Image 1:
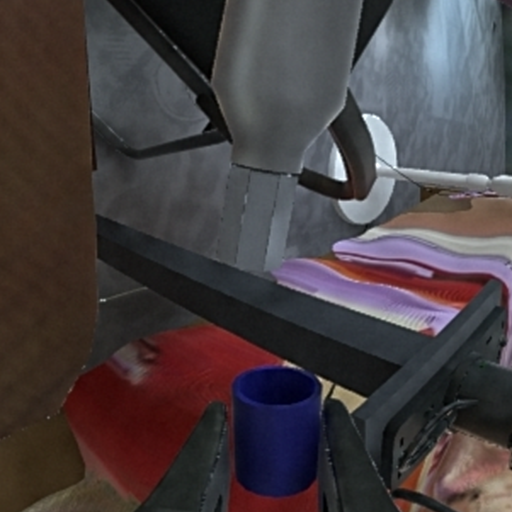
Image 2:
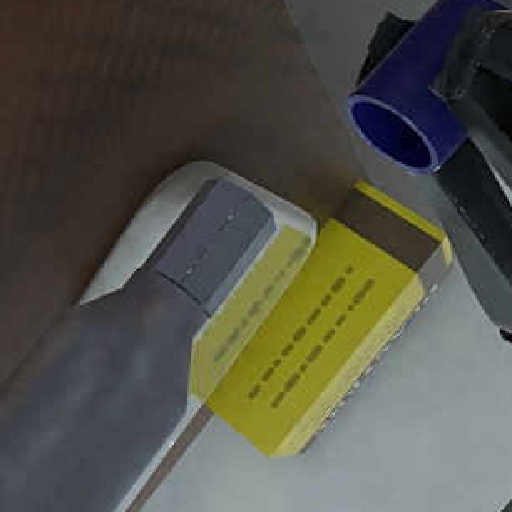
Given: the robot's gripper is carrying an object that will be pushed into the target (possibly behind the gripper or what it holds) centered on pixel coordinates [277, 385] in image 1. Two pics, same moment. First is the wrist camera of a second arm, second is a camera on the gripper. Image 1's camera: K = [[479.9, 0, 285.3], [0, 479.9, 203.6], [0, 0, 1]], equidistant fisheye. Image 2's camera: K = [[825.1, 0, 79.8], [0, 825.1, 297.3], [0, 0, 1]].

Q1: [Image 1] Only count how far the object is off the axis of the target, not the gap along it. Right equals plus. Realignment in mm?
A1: 5.8 mm
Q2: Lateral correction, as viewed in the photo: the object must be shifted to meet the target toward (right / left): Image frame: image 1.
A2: Right
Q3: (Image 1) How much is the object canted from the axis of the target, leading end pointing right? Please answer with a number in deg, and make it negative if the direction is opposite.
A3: -9
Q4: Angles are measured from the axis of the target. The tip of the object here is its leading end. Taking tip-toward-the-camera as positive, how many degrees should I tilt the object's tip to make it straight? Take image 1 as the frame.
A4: 3 degrees
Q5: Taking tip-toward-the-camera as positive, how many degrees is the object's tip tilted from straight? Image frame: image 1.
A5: -3 degrees
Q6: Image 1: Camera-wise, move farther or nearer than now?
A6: Nearer
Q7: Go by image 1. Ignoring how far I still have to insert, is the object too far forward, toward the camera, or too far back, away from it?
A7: It's too far back.
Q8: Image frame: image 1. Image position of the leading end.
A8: (248, 259)
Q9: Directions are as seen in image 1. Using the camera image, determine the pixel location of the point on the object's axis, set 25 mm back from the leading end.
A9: (270, 134)
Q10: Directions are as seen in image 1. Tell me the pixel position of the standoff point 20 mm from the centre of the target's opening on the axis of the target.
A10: (279, 289)
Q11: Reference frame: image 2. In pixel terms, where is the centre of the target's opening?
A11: (390, 135)
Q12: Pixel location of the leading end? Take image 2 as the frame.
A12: (241, 204)
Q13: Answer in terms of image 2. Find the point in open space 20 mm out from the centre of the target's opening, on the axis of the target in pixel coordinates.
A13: (305, 227)
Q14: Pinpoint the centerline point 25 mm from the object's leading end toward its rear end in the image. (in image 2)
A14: (150, 326)
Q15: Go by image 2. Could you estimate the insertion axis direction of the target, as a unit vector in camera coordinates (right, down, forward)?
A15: [0.68, -0.74, 0.00]
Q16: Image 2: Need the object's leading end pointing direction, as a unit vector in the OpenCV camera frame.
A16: [0.60, -0.79, 0.14]
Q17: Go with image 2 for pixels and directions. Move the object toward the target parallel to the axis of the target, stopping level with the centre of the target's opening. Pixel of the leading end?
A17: (339, 98)
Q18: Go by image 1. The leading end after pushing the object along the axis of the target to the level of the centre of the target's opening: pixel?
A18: (248, 366)
